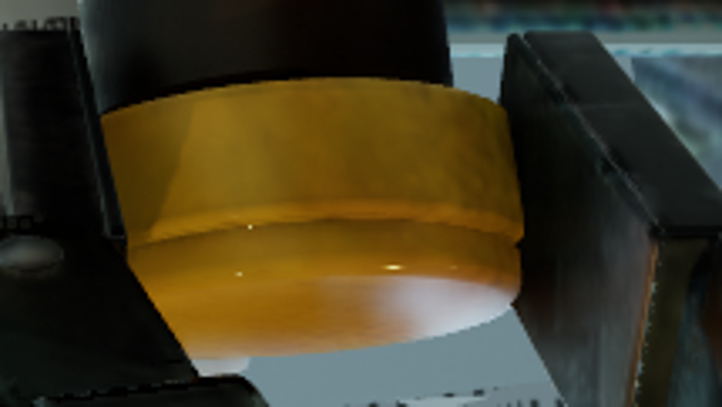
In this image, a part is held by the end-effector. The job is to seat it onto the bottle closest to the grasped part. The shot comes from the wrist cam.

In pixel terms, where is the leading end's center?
(275, 147)
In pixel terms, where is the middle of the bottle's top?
(270, 118)
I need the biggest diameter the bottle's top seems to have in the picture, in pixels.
371
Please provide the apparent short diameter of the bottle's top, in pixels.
85
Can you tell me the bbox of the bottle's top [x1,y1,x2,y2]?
[86, 68, 455, 160]
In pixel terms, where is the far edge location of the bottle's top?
(273, 157)
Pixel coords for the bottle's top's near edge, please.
(265, 71)
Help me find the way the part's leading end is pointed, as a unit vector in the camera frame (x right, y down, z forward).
[-0.04, -0.95, 0.30]
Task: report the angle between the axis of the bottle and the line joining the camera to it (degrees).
76
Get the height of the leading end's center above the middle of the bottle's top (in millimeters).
2
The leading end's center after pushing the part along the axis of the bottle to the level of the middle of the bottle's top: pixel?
(272, 122)
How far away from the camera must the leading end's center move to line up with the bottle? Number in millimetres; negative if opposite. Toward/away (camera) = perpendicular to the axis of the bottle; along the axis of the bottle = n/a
-2
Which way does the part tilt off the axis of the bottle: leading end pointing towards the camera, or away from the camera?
away
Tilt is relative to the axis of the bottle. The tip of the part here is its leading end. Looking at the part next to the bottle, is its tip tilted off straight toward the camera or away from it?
Its tip is tilted off away from the camera.
